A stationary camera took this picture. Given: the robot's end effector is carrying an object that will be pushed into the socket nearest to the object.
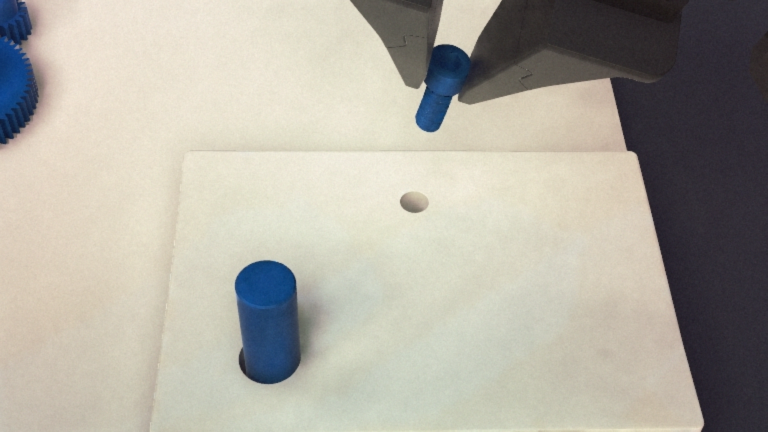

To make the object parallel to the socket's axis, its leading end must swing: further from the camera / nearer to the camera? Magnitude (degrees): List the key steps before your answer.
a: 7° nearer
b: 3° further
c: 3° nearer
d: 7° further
If it were straight, the object would be seen about 46° from end-on
It's seen about 39° from end-on
Its rear end leans 46 - 39 = 7° nearer to the camera, so its leading end points further from the camera
=> a

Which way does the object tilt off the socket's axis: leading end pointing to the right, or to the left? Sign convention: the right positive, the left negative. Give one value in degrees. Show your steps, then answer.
Leading end at [427, 121]
20 mm back along its center line: [443, 78]
If it were straight, that would be at [432, 70]
The difference has a component of 11.4 px to the right
At about 3.57 px/mm, that's 11.4 / 3.57 = 3.2 mm
Its rear end leans asin(3.2 / 20) = 9° that way, so its leading end points to the left
=> -9

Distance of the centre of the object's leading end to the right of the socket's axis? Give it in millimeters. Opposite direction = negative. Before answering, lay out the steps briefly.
Leading end at [427, 121], socket at [414, 201]
Gap along the axis ≈ 35.3 mm
Pushed straight in, it lands at [420, 200]
Its miss has a component of 5.8 px to the right
Scale that way ≈ 3.13 px/mm
Offset = 5.8 / 3.13 = 1.9 mm
=> 1.9

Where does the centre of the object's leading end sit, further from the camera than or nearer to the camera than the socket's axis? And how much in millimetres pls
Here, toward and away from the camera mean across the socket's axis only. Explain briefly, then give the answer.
Leading end at [427, 121], socket at [414, 201]
Gap along the axis ≈ 35.3 mm
Pushed straight in, it lands at [420, 200]
Its miss has a component of 1.4 px further from the camera
Scale that way ≈ 2.34 px/mm
Offset = 1.4 / 2.34 = 0.6 mm
=> 0.6 mm further
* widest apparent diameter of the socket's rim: 28 px
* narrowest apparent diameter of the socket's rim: 21 px
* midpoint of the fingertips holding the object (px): [436, 83]
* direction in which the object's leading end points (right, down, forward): [-0.18, 0.52, 0.83]
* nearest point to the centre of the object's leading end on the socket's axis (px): [421, 122]
